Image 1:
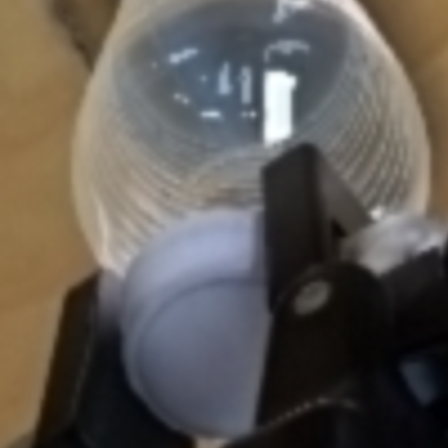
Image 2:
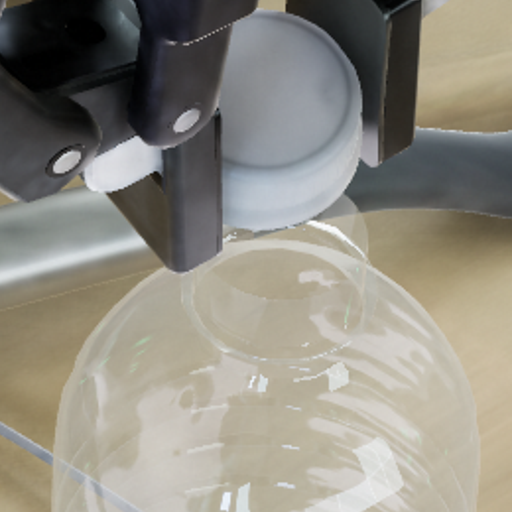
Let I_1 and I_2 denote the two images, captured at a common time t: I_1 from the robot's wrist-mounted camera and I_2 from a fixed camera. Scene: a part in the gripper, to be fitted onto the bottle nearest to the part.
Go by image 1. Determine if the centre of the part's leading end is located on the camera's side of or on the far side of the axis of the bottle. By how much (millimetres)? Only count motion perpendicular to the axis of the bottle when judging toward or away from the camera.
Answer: 0.9 mm to the camera's side

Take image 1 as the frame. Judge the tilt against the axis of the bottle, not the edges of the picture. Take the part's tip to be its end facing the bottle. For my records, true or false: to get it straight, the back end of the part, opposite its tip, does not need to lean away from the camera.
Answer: True

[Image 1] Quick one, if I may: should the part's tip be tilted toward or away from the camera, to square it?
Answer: Away
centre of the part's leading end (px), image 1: (231, 303)
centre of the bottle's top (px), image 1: (257, 237)
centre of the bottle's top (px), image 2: (278, 282)
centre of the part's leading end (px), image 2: (255, 138)
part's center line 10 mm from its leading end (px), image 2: (259, 100)
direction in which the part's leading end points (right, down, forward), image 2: [-0.10, 0.44, 0.89]
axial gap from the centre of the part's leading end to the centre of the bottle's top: 28.3 mm
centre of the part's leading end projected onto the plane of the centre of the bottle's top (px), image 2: (248, 278)
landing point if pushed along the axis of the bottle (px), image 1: (228, 233)
